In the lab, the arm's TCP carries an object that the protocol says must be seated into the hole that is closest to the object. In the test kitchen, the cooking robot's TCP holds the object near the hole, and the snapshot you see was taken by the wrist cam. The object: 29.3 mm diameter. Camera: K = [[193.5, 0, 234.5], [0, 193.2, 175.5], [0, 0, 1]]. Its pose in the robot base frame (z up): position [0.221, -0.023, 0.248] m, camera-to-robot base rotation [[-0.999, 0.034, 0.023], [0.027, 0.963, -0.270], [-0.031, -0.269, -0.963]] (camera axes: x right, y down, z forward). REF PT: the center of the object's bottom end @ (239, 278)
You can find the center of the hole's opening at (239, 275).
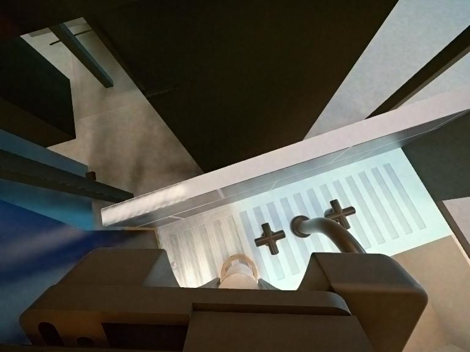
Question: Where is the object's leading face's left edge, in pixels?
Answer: (225, 278)

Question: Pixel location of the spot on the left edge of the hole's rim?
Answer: (224, 275)

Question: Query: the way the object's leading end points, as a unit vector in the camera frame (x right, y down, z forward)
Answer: [0.02, 0.35, 0.94]

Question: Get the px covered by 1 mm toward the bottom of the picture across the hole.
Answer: 1.0

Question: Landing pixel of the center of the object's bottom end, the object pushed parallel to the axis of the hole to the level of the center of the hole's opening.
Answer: (239, 277)

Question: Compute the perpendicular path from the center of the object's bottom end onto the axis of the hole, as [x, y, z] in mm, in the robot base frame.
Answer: [0.4, -1.8, 0.0]

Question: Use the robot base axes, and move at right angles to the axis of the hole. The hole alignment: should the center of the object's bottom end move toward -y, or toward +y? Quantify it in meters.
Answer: 0.0018 m -y

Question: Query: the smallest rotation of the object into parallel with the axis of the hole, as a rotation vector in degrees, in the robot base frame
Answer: [-5, 0, 0]

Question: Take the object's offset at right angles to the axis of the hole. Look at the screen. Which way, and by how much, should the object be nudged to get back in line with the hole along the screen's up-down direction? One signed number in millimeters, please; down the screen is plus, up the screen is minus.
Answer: -1.7 mm

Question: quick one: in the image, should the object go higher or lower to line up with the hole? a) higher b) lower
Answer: a

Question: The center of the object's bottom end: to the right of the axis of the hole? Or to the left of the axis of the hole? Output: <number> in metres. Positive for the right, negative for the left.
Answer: 0.0004

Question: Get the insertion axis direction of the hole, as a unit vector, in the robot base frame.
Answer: [0.00, 0.00, -1.00]

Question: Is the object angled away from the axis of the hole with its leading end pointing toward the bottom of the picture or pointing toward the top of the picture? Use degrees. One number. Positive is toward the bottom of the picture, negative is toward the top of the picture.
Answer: 5

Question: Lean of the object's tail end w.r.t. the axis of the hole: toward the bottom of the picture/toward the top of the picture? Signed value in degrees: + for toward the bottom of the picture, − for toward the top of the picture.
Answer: -5
